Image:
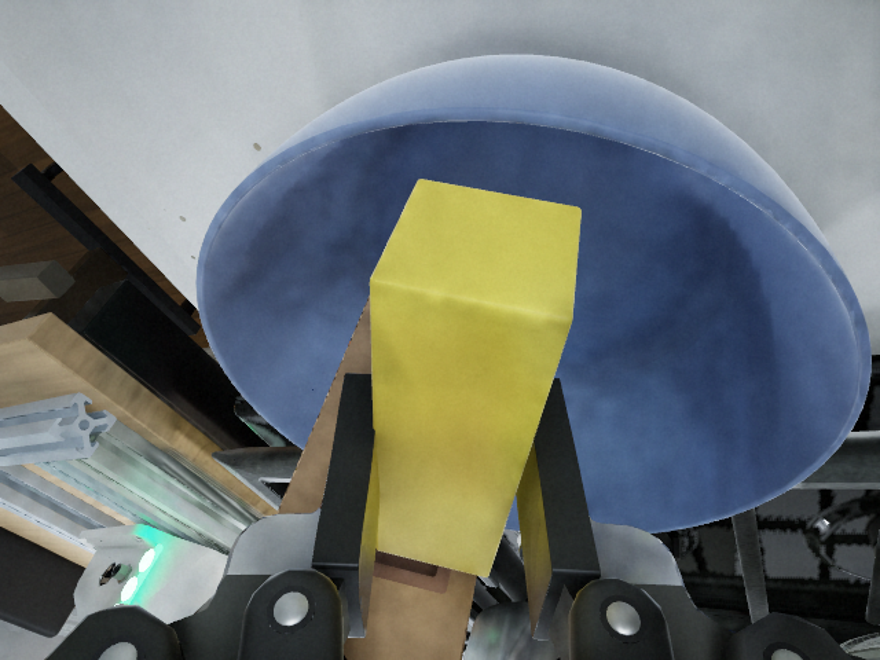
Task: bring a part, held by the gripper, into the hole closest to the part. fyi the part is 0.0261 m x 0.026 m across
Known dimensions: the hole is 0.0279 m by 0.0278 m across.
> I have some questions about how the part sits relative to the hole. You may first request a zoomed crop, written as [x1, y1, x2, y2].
[270, 120, 810, 660]
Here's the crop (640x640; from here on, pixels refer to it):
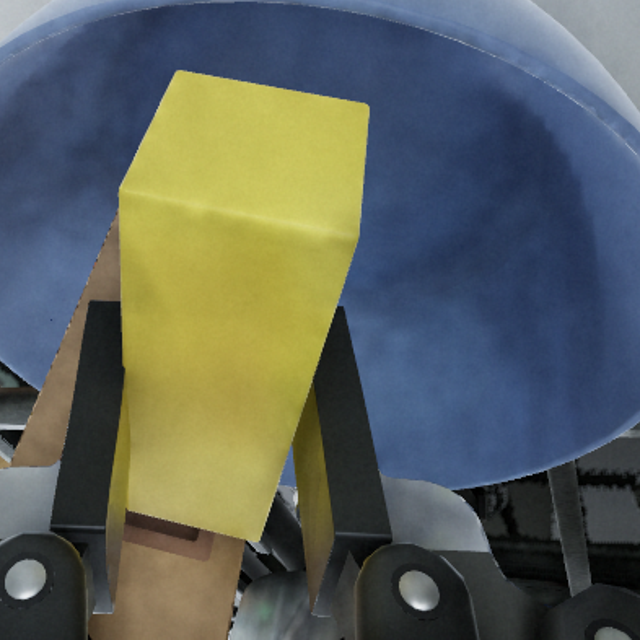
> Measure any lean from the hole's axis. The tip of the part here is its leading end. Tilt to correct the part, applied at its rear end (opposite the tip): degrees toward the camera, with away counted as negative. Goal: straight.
5°
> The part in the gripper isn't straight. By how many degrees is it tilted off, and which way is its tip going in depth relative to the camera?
5°, tip toward the camera
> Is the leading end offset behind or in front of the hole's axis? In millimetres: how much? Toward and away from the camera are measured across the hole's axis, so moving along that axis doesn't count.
in front, 1 mm
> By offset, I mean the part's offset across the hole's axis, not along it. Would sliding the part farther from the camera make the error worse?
No
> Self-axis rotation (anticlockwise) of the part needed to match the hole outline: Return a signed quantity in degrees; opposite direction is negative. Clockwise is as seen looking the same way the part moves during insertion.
0
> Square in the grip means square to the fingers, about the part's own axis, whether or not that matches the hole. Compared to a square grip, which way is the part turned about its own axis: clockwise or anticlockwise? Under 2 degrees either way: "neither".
clockwise
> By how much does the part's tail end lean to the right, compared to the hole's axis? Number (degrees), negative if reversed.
0
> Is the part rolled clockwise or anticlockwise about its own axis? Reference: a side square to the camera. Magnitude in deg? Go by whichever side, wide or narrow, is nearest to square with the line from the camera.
clockwise, 4 degrees
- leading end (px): x=206, y=465
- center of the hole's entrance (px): x=146, y=456
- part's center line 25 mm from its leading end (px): x=216, y=397
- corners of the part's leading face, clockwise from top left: x=160, y=396, x=278, y=423, x=259, y=544, x=125, y=511
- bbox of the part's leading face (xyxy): [125, 396, 278, 544]
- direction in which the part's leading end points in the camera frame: [-0.07, 0.70, 0.71]
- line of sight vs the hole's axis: 23 degrees
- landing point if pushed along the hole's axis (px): x=205, y=467
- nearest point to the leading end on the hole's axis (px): x=146, y=453
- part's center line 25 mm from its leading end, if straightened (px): x=215, y=408
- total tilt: 5 degrees
